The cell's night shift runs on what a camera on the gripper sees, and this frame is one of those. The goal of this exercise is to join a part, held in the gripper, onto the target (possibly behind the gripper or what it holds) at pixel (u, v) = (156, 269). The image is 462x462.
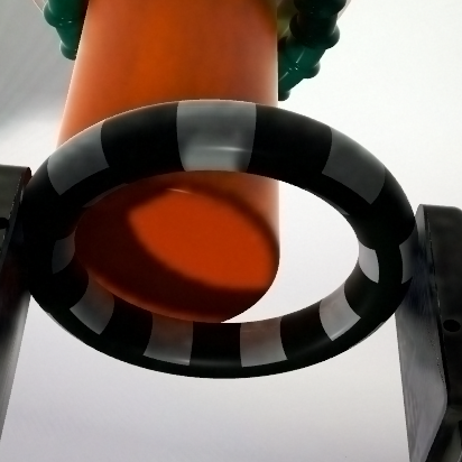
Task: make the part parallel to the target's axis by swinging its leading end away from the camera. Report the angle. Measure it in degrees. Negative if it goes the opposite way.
1
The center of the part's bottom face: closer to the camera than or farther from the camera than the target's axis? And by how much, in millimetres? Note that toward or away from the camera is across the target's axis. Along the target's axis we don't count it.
Closer, 13.7 mm
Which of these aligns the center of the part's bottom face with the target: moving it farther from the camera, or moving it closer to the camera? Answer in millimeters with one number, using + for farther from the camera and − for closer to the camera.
13.7
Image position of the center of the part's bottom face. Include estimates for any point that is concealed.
(217, 231)
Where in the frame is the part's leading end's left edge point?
(27, 217)
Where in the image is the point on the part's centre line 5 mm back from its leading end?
(216, 257)
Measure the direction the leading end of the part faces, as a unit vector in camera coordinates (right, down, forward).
[0.01, -0.77, 0.64]
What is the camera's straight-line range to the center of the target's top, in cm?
16.6 cm
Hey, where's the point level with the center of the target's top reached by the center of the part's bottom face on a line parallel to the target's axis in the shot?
(218, 220)
